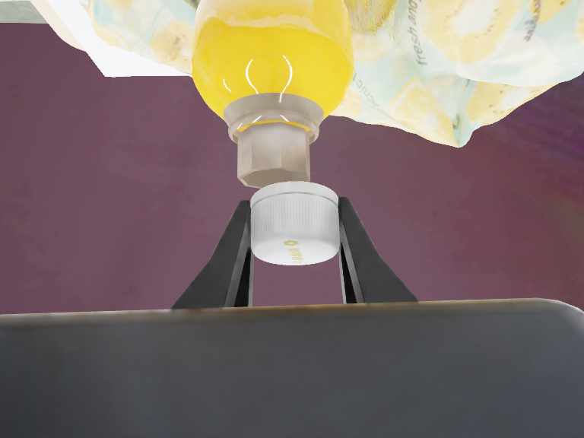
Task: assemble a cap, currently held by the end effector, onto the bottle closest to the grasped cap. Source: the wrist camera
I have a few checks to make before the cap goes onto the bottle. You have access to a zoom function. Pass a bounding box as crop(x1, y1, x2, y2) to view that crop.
crop(200, 130, 410, 340)
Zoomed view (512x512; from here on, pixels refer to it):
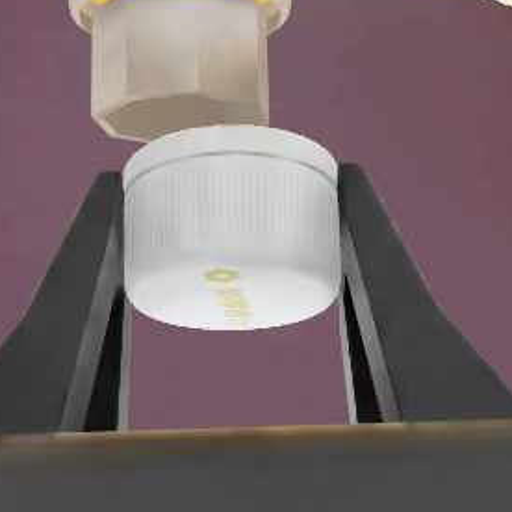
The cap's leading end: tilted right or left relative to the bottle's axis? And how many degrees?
1° right
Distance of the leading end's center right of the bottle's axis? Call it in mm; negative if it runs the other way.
7.0
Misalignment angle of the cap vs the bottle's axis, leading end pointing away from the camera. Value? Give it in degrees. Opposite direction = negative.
11
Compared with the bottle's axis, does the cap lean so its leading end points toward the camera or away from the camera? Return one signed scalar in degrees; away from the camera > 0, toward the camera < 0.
11
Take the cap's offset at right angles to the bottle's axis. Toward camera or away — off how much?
3.3 mm away from the camera.
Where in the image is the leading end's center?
(231, 175)
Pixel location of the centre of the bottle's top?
(181, 120)
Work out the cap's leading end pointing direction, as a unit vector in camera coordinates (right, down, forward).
[-0.01, -0.92, 0.40]
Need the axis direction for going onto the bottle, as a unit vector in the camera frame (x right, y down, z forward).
[-0.02, -0.98, 0.22]
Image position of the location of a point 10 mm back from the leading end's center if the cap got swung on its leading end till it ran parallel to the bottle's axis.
(232, 242)
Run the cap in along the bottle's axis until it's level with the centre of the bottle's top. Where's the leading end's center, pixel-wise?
(230, 127)
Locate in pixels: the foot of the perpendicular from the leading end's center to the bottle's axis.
(182, 169)
